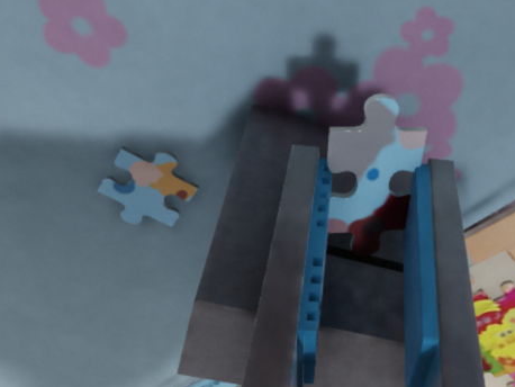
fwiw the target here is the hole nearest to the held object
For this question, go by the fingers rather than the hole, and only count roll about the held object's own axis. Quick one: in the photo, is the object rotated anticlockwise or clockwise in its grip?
It's rotated anticlockwise in its grip.

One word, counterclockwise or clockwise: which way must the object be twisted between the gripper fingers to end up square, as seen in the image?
clockwise

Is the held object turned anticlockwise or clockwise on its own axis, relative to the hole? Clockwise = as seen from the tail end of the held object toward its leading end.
Anticlockwise

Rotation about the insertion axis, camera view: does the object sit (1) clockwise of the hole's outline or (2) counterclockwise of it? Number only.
2

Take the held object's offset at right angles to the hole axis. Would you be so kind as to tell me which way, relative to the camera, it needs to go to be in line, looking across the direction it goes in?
Away from the camera

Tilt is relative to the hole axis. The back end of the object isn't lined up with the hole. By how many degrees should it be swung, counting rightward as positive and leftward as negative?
+13.7°

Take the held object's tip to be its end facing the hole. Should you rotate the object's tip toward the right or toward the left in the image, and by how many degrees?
Toward the left, 13.7°
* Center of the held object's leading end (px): [364, 253]
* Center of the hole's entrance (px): [366, 259]
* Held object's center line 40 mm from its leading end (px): [382, 104]
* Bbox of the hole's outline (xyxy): [323, 244, 408, 273]
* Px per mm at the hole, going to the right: 4.0
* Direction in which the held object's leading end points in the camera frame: [-0.13, 0.79, 0.60]
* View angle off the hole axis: 50.7°
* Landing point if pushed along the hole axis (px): [360, 262]
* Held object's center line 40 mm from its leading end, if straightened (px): [427, 116]
